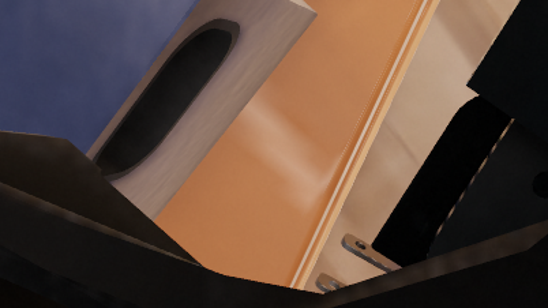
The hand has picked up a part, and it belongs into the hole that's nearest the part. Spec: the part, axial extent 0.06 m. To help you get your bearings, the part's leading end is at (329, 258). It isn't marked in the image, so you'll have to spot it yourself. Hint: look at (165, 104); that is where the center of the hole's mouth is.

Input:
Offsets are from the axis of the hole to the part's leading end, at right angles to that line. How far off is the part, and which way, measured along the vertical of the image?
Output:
2.0 mm toward the bottom
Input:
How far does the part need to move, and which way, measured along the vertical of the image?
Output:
2.0 mm toward the top
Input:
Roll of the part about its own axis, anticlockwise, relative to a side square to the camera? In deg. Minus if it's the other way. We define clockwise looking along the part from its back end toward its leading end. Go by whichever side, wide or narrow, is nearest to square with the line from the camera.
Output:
+26.3
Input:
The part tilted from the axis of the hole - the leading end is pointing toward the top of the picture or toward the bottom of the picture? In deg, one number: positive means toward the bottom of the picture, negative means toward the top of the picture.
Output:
+11.7
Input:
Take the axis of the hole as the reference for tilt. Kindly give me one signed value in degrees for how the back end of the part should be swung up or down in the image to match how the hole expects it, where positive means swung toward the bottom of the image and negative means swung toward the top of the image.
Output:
+11.7°
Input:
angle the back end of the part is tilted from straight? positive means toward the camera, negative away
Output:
-6.3°
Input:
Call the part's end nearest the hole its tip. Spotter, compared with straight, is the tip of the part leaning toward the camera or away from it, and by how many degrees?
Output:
Toward the camera, 6.3°
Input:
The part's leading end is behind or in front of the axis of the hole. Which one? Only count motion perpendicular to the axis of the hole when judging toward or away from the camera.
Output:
In front
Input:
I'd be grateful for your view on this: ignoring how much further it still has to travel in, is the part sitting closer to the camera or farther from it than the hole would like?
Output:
closer
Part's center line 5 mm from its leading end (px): (347, 268)
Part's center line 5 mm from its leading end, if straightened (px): (345, 272)
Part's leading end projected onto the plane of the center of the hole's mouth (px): (158, 109)
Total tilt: 13.2°
